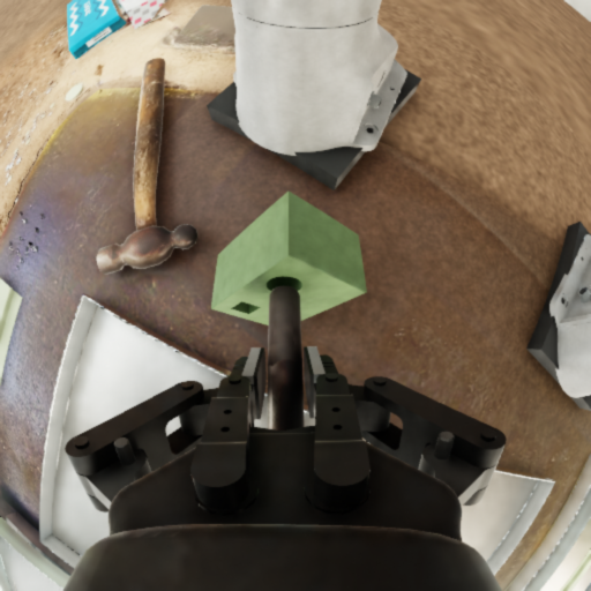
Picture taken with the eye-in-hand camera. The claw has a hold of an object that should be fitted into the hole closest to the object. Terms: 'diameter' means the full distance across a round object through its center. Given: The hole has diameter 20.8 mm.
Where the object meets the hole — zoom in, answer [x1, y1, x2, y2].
[210, 270, 370, 430]
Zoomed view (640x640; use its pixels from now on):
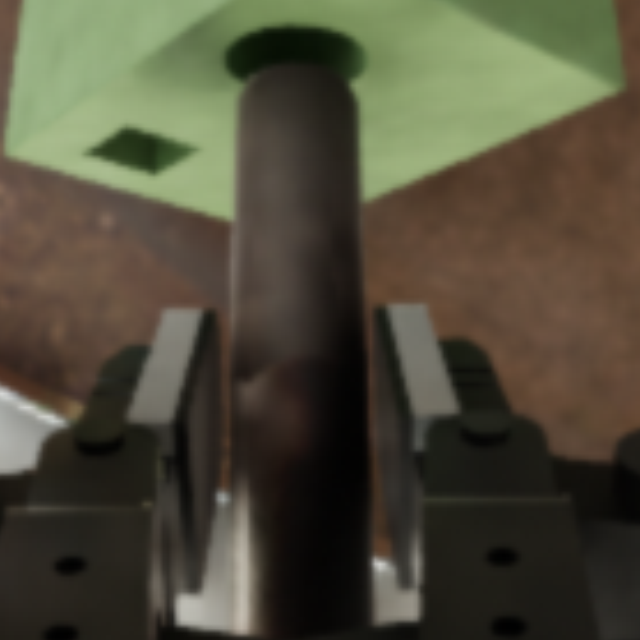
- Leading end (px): (297, 87)
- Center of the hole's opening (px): (295, 61)
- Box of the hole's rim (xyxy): [223, 25, 367, 93]
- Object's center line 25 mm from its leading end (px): (297, 248)
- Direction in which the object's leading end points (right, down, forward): [-0.02, -0.89, 0.45]
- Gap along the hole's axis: 2.5 mm
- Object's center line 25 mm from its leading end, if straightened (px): (296, 248)
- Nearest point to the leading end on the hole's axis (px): (295, 76)
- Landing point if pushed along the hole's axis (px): (297, 72)

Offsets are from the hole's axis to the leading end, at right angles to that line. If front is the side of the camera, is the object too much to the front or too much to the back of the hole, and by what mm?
Too much to the back, 3.4 mm.

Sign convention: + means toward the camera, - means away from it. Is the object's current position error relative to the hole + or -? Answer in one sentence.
The error is -.

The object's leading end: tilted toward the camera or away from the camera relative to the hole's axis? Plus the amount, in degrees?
1° away
